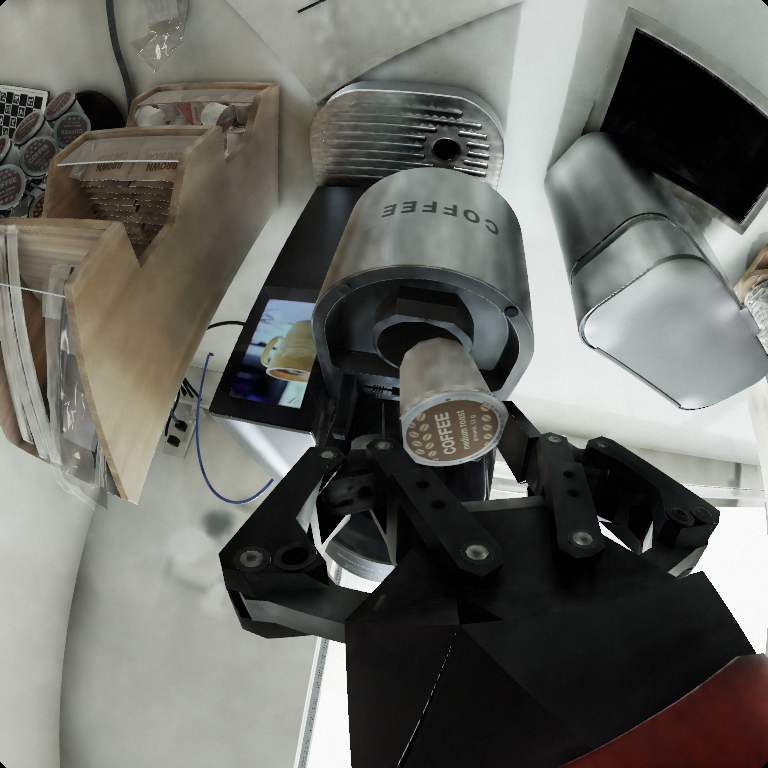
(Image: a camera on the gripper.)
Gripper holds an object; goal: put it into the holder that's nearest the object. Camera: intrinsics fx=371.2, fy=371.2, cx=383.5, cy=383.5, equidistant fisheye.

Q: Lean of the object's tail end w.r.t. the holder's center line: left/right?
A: right
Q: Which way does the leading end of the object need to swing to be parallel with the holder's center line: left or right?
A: right
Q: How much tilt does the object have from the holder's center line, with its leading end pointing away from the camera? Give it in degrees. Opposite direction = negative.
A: +16
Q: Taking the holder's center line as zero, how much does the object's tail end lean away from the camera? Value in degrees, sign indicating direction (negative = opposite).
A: -16
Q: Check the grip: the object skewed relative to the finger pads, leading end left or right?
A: left
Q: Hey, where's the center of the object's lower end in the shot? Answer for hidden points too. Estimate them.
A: (435, 365)
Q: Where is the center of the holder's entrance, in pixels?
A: (420, 348)
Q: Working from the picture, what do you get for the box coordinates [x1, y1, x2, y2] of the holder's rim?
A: [377, 321, 463, 372]
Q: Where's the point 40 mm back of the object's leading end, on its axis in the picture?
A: (451, 425)
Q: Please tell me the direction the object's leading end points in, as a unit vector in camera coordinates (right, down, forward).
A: [-0.07, -0.69, 0.72]
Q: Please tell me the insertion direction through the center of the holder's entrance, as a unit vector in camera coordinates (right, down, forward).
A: [0.16, -0.86, 0.49]
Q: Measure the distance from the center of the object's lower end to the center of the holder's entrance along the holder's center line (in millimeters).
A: 9.2 mm
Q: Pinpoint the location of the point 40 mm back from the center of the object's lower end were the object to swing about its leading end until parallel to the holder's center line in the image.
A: (427, 438)
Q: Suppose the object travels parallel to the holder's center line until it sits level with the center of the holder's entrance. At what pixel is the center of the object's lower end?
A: (437, 350)
